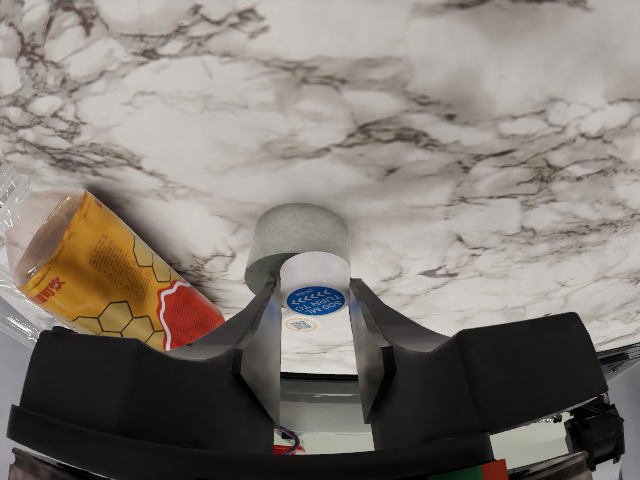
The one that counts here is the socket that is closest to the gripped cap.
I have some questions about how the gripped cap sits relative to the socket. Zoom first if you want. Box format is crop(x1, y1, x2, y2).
crop(240, 170, 410, 340)
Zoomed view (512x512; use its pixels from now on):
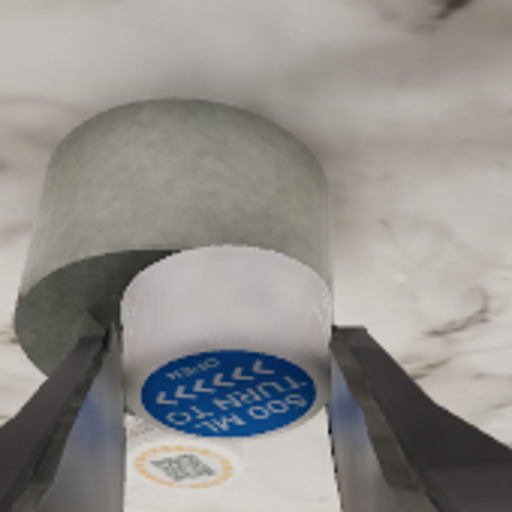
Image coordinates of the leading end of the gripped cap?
(226, 309)
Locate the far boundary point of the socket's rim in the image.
(170, 396)
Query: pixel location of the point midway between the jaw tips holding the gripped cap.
(225, 319)
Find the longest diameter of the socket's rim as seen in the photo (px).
199 px
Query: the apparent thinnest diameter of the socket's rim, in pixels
106 px
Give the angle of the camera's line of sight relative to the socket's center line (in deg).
58°
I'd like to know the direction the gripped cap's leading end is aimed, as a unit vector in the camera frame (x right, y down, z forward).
[-0.03, -0.76, 0.65]
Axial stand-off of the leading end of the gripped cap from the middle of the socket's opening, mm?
2.2 mm
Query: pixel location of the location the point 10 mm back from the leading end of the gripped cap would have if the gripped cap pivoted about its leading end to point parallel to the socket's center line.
(222, 367)
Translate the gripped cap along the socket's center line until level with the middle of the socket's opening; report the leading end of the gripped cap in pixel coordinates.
(227, 297)
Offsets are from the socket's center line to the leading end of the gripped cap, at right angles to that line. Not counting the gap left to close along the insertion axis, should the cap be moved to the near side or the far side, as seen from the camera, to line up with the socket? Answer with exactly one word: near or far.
far
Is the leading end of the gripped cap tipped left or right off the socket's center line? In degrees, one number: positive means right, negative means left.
-4
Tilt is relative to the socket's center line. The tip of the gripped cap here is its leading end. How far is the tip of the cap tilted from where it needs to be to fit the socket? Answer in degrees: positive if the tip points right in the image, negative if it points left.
-4°
